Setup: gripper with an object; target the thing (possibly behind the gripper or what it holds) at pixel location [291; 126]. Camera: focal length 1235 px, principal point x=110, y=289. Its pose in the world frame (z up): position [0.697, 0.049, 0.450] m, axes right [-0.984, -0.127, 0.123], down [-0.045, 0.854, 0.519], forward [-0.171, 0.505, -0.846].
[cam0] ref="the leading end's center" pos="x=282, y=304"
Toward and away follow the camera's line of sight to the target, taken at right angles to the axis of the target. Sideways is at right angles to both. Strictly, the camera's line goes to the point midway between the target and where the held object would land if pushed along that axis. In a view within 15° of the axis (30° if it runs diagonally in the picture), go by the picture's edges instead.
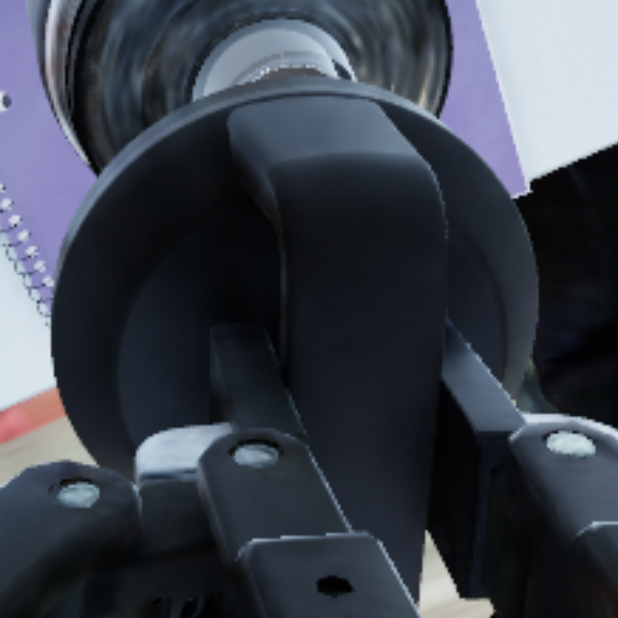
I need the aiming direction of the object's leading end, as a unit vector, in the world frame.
[-0.09, 0.17, -0.98]

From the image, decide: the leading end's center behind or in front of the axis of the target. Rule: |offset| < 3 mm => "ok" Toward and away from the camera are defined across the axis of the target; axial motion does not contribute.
Behind

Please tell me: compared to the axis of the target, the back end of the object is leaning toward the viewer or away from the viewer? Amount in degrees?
11° toward

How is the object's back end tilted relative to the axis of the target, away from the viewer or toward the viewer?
Toward

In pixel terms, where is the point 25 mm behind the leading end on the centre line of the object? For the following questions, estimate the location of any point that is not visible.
x=313, y=368

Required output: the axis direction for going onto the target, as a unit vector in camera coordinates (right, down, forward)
[-0.12, -0.52, 0.85]

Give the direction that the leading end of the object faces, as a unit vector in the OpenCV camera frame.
[-0.05, -0.36, 0.93]

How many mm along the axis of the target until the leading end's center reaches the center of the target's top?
32.8 mm

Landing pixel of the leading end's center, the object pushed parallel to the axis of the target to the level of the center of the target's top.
x=240, y=211
